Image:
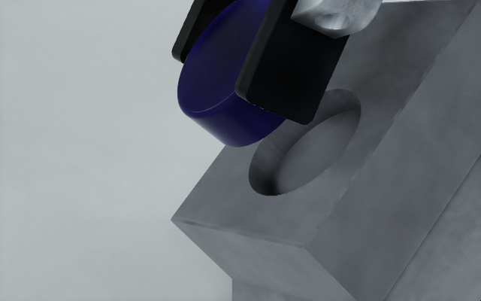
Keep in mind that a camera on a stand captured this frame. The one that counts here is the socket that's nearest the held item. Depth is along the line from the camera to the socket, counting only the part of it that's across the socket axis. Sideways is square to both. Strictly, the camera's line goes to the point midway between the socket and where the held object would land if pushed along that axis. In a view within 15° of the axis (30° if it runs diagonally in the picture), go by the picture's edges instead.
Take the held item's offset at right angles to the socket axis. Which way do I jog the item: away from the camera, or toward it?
away
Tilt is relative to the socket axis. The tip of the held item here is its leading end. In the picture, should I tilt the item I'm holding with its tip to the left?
Yes
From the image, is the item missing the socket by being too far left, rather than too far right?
No
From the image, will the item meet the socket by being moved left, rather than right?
Yes
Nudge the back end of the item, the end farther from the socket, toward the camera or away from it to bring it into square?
Away from it
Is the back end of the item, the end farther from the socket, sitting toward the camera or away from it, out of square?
Toward the camera
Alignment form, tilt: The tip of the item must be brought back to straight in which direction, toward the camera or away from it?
The tip must be brought back 3° toward the camera.
